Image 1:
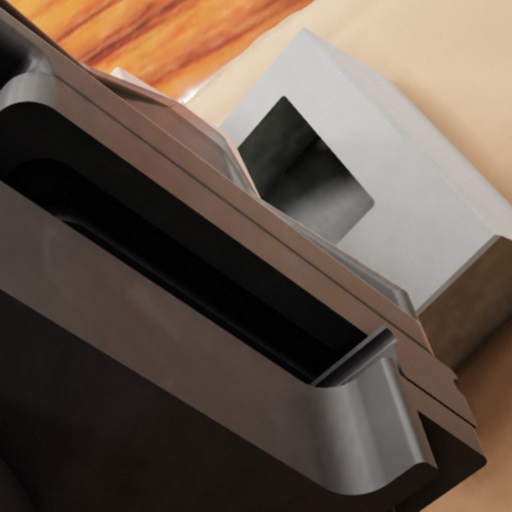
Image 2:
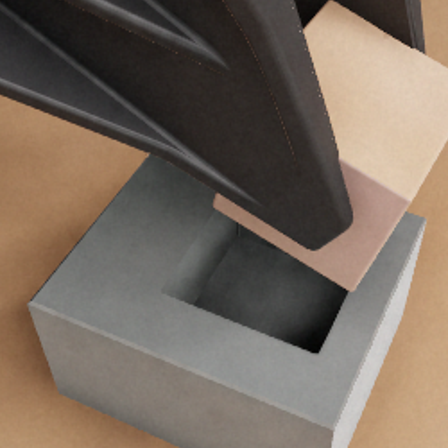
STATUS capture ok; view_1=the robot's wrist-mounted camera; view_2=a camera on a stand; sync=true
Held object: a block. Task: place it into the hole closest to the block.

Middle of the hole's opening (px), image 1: (272, 206)
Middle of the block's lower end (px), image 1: (200, 235)
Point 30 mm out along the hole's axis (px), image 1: (164, 170)
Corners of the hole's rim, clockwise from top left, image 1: (283, 94), (376, 202), (261, 322), (184, 209)
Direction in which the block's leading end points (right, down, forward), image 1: [0.71, 0.38, 0.59]
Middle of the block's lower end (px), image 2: (318, 195)
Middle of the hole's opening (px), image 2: (273, 259)
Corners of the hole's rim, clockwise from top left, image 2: (236, 179), (379, 229), (318, 355), (158, 292)
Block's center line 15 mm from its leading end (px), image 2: (341, 146)
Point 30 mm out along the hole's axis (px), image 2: (278, 137)
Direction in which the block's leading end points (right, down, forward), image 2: [-0.26, 0.53, 0.81]
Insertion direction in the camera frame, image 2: [-0.06, 0.66, 0.75]
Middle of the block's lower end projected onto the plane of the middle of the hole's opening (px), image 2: (316, 218)
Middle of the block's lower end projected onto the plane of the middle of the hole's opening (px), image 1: (222, 241)

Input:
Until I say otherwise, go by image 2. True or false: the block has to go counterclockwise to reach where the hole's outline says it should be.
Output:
True.

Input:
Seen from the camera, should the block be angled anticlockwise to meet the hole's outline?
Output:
Yes

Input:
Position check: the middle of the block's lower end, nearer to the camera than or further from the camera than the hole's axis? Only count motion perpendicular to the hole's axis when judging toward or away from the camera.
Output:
Further

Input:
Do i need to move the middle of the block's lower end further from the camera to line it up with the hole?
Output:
No

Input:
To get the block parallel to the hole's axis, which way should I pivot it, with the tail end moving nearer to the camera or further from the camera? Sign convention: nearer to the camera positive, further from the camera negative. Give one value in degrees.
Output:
-7

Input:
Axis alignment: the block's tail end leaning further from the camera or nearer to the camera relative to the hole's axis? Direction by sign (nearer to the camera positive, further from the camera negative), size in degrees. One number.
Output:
+7
